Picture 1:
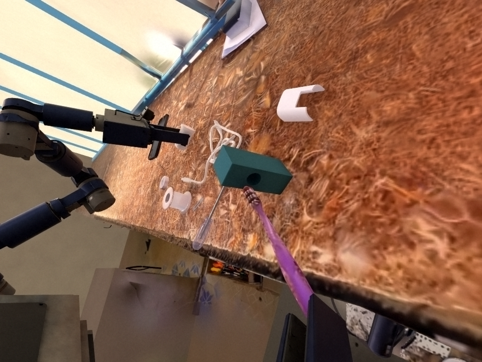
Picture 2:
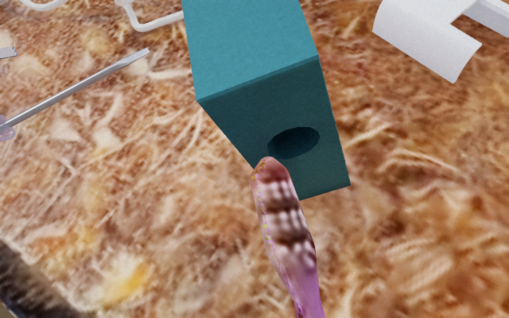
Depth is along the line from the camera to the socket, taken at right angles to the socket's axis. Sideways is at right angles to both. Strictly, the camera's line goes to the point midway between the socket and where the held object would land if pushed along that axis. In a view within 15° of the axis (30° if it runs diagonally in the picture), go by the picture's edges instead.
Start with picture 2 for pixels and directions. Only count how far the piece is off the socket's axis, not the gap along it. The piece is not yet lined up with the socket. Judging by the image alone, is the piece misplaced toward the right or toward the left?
Toward the left
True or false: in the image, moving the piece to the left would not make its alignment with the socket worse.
False
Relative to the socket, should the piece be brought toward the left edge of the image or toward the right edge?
It should be brought toward the right edge.
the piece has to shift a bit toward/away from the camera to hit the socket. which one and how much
away, 8 mm
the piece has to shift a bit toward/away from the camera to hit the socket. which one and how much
away, 8 mm
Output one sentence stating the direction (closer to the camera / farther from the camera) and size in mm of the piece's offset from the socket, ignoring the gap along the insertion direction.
The piece is 8 mm closer to the camera.
